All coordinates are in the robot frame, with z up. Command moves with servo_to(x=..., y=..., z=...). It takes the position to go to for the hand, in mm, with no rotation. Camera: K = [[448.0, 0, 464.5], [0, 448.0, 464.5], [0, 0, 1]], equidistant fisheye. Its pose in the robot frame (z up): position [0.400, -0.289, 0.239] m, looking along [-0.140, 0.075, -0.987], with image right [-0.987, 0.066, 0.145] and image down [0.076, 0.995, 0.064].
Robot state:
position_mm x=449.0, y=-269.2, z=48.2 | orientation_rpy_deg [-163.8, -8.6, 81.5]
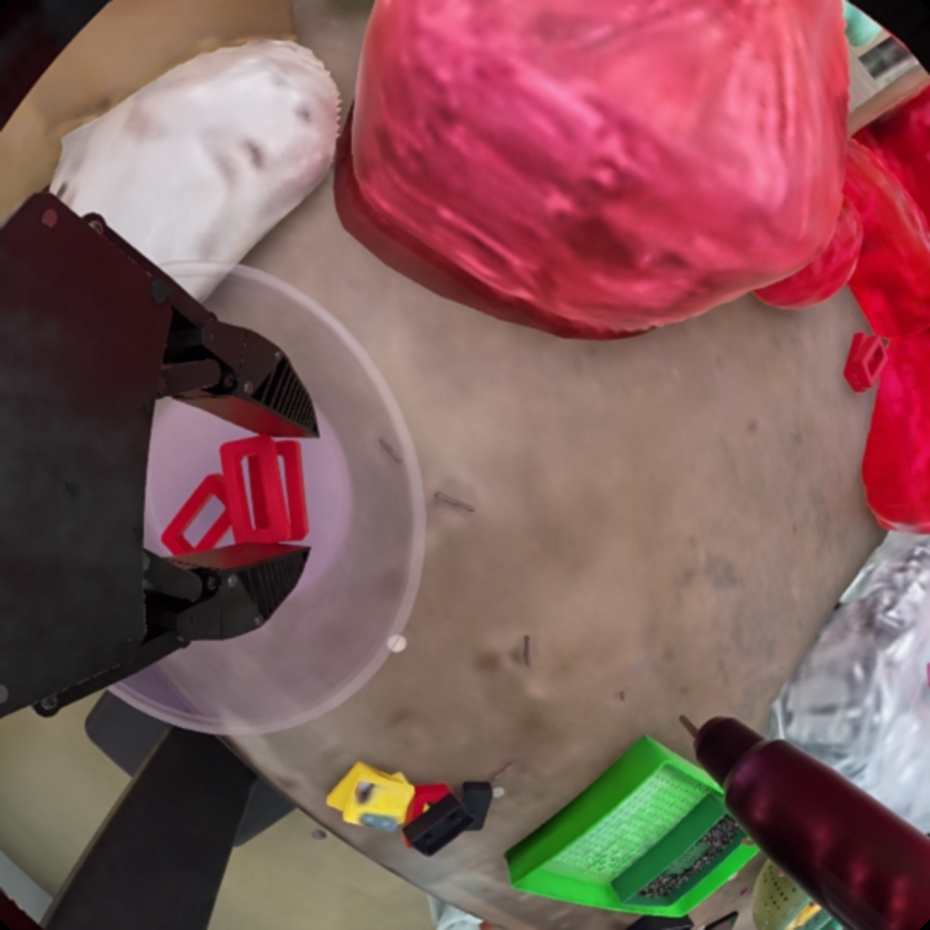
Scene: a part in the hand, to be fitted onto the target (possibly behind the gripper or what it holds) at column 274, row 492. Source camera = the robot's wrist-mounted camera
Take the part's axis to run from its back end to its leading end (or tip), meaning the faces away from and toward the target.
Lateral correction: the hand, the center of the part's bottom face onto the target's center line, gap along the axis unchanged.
servo_to(x=442.2, y=-268.1, z=48.2)
